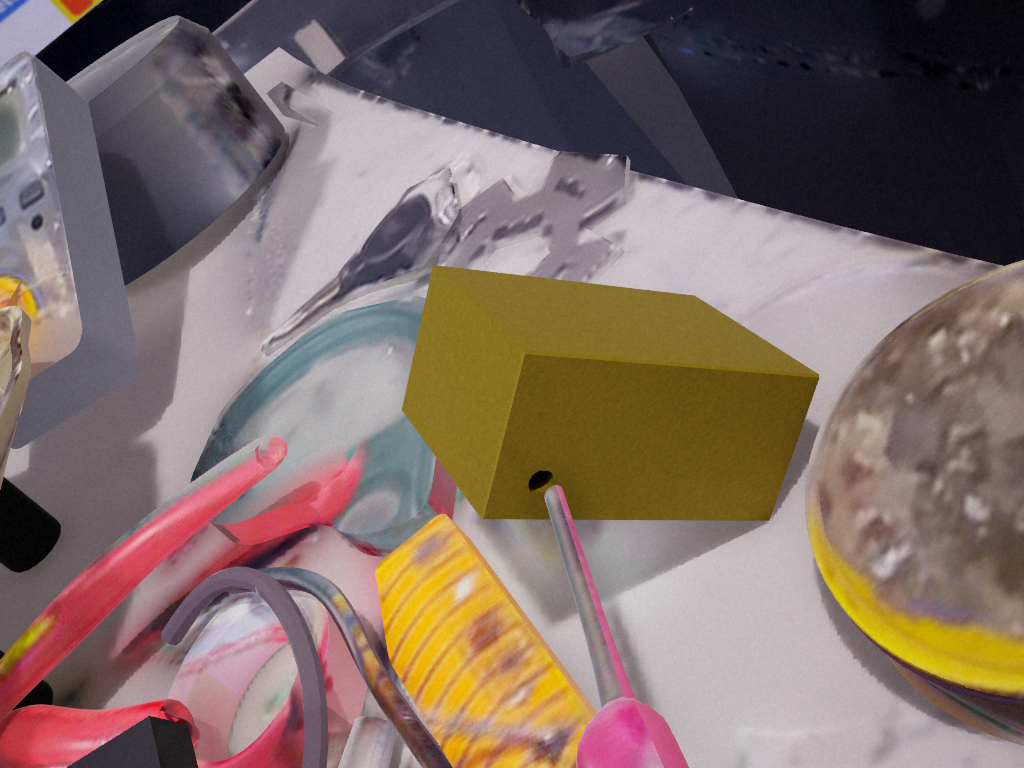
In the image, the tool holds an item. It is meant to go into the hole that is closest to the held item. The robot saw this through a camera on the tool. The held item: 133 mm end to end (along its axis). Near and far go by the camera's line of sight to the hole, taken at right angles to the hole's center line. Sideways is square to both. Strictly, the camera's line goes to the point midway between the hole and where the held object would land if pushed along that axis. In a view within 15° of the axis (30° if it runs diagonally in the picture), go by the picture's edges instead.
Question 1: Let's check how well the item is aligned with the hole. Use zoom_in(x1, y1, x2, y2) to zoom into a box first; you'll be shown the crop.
zoom_in(510, 430, 690, 610)
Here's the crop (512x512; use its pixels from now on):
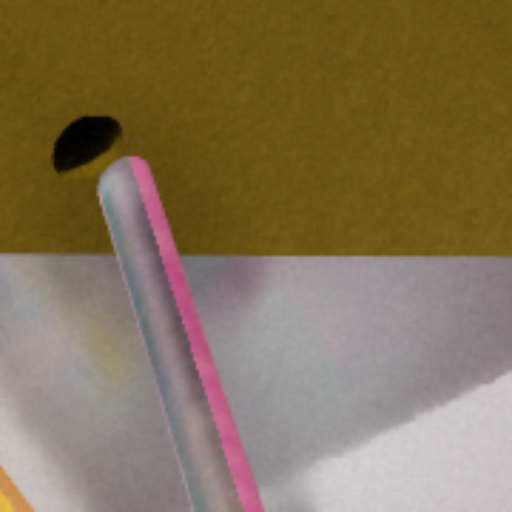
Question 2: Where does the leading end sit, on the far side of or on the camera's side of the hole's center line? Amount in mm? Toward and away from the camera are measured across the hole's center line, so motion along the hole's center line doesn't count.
0 mm
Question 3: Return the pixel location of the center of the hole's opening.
(87, 147)
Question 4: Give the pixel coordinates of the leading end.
(123, 179)
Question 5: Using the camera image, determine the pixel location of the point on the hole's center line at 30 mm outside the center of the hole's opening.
(298, 389)
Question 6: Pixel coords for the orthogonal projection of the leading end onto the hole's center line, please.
(119, 184)
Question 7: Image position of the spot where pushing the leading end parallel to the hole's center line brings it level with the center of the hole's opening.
(91, 142)
